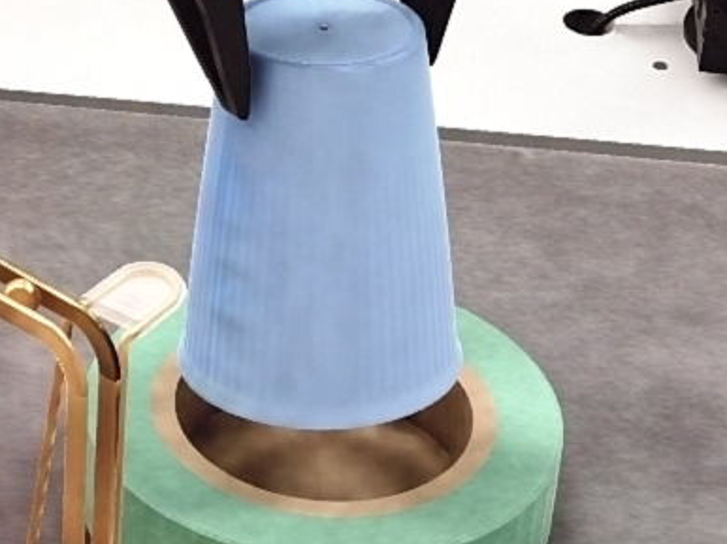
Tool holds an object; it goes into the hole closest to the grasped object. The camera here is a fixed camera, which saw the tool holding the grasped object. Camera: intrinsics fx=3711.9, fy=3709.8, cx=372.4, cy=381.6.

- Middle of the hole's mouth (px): [324, 408]
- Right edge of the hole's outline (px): [473, 423]
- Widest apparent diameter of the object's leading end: 284 px
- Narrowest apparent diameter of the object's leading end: 140 px
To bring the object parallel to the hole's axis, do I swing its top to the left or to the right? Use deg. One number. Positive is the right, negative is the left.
4
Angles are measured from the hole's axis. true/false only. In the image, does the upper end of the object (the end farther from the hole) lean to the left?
true
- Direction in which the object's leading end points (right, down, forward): [-0.02, 0.87, 0.50]
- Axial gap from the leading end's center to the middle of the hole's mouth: 15.9 mm
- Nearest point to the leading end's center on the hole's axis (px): [328, 365]
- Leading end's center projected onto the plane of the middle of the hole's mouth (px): [315, 401]
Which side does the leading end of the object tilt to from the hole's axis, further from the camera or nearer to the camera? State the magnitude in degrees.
Nearer, 6 degrees
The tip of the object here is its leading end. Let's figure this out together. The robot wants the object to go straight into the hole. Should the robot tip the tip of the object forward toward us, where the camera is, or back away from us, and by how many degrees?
Back away from us, 6 degrees.
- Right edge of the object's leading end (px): [462, 363]
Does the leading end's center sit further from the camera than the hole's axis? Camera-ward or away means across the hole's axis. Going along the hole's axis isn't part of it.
Yes
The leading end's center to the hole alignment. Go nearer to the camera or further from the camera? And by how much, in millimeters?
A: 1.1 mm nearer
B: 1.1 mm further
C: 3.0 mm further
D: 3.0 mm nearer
D
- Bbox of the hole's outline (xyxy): [175, 321, 473, 501]
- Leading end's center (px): [319, 358]
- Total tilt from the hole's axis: 8 degrees
